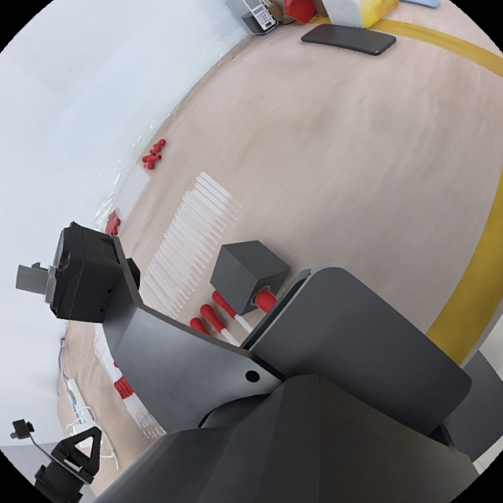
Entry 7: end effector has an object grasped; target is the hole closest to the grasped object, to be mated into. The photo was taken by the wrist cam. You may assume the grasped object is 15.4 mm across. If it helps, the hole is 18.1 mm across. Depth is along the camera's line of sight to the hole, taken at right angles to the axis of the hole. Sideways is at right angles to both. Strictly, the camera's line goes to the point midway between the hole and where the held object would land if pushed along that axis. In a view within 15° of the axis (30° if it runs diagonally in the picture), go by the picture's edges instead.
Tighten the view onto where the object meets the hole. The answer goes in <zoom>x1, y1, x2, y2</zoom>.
<zoom>200, 250, 300, 350</zoom>
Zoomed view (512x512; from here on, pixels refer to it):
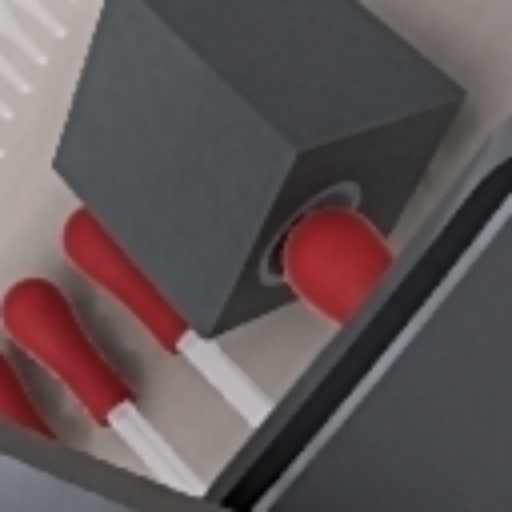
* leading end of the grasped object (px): (302, 226)
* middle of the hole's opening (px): (310, 234)
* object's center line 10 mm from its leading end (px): (343, 268)
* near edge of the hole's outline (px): (295, 219)
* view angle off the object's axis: 62.2 degrees
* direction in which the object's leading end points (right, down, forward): [-0.60, -0.53, 0.60]
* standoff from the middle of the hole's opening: 1 mm
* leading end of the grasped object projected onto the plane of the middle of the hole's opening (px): (298, 222)
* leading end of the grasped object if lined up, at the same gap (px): (314, 238)

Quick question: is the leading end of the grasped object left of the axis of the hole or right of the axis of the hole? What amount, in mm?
0 mm

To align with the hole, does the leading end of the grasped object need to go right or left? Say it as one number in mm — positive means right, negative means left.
0

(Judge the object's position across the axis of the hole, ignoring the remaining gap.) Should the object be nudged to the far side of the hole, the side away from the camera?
Yes

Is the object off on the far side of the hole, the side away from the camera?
No
